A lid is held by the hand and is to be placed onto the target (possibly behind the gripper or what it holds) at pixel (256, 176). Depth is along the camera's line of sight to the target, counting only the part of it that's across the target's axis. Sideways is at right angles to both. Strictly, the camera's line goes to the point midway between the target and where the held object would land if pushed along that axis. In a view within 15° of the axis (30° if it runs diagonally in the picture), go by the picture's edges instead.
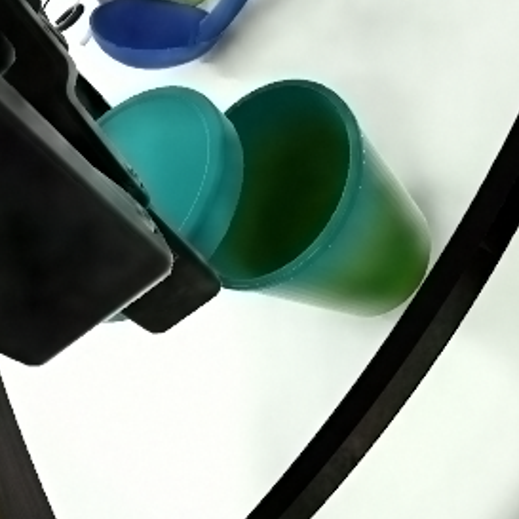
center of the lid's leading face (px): [136, 204]
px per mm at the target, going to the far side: 2.4
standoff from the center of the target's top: 20.5 mm
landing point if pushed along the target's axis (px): [186, 227]
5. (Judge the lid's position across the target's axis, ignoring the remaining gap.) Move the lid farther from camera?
No
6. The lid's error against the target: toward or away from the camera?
Away
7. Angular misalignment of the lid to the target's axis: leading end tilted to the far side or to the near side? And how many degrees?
4 deg to the far side
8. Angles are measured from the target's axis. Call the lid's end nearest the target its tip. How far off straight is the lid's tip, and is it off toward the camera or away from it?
4°, away from the camera
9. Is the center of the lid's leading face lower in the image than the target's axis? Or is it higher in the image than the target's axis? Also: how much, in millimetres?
23.3 mm lower
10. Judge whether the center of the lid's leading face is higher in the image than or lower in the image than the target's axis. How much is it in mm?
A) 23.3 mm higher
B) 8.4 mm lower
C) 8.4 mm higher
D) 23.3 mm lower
D
